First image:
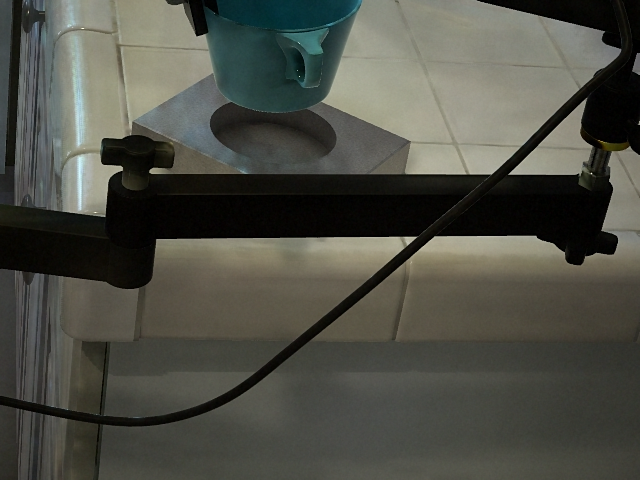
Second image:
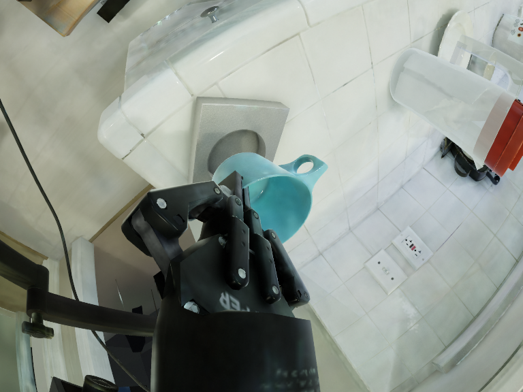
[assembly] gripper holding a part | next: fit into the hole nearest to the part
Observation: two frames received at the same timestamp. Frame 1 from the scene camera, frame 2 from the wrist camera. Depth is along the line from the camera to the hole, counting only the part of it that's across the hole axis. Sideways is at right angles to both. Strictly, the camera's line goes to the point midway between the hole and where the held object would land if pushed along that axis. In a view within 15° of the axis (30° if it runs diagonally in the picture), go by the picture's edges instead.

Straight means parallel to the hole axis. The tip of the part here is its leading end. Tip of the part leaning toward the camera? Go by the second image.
No

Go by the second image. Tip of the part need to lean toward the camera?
Yes

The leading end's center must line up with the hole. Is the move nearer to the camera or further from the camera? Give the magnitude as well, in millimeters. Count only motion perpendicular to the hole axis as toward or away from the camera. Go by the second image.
Further, 6.2 mm

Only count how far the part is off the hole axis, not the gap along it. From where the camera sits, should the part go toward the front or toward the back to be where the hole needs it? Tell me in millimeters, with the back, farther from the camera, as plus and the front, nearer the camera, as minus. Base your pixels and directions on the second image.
+6.2 mm
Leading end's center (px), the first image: [273, 85]
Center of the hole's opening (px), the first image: [273, 130]
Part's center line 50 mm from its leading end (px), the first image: [276, 11]
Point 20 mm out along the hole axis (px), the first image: [277, 102]
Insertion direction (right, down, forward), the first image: [-0.14, 0.81, 0.56]
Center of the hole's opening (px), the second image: [238, 159]
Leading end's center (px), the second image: [240, 180]
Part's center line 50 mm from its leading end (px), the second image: [260, 209]
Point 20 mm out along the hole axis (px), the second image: [244, 168]
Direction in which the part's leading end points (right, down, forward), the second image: [-0.43, -0.59, 0.69]
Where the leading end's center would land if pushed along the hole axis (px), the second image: [228, 161]
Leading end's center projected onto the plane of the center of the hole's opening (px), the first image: [265, 138]
